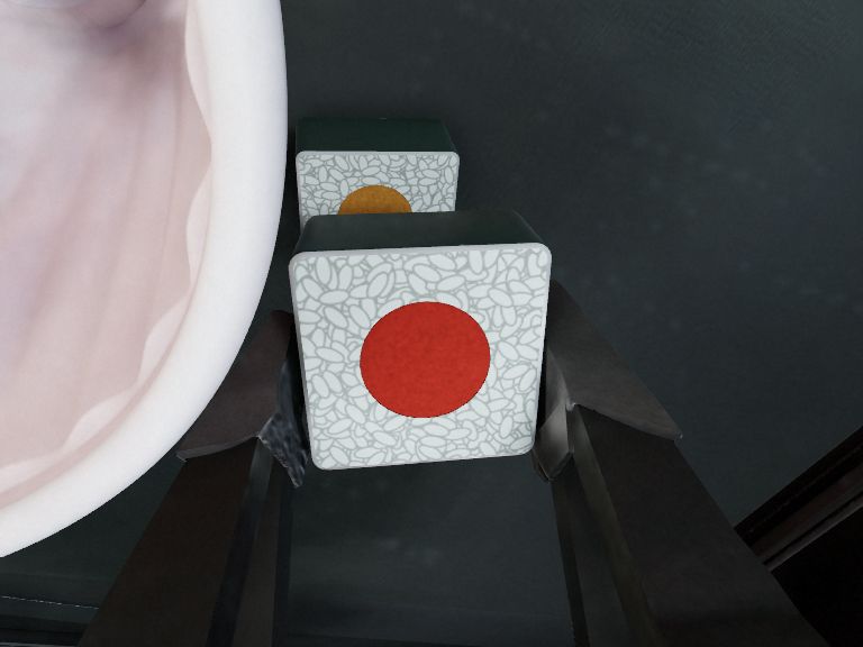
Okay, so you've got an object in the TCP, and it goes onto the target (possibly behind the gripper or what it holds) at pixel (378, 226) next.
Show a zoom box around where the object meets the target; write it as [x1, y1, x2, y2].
[130, 20, 580, 470]
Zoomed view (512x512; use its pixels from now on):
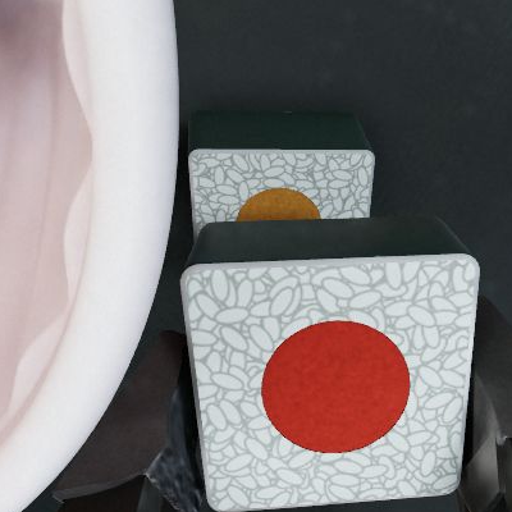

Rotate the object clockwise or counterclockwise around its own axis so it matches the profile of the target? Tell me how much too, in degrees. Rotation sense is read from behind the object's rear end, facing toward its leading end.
Clockwise, 3 deg

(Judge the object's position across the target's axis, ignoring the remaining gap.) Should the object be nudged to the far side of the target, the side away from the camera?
Yes

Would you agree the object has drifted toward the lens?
Yes

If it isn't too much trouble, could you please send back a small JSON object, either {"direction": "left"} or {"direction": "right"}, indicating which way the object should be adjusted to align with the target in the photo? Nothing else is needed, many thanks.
{"direction": "left"}

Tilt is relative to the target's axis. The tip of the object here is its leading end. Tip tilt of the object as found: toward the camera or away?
As found, the tip is tilted 16° away from the camera.

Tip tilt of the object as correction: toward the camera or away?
As correction, the tip should be tilted 16° toward the camera.

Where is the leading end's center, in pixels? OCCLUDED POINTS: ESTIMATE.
[326, 330]

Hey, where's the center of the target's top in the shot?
[282, 235]

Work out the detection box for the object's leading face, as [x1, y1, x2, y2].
[197, 214, 446, 435]

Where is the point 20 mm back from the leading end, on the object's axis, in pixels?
[333, 387]

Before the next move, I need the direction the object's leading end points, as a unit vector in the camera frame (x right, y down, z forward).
[-0.07, -0.40, 0.91]

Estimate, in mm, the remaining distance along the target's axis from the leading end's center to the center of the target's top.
40.0 mm

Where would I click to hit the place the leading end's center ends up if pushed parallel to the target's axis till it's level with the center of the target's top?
[298, 212]

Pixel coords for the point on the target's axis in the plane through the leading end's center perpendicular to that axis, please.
[305, 356]
